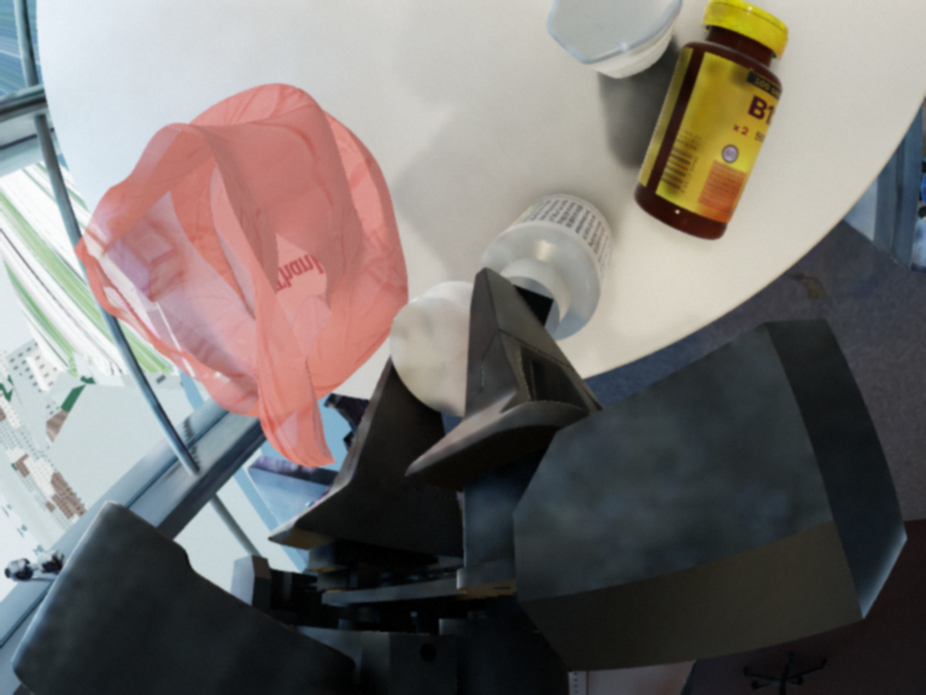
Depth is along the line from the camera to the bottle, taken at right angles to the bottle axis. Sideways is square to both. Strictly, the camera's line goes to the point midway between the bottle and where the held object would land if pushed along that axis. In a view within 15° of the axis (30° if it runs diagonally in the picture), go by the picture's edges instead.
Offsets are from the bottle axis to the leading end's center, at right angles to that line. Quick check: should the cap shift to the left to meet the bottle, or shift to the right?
It should shift to the right.
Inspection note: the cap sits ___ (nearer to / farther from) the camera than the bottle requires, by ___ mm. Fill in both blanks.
Nearer to, 5 mm
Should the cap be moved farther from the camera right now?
Yes
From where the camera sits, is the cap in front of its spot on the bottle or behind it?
in front
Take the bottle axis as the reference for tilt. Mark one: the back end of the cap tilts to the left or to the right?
left
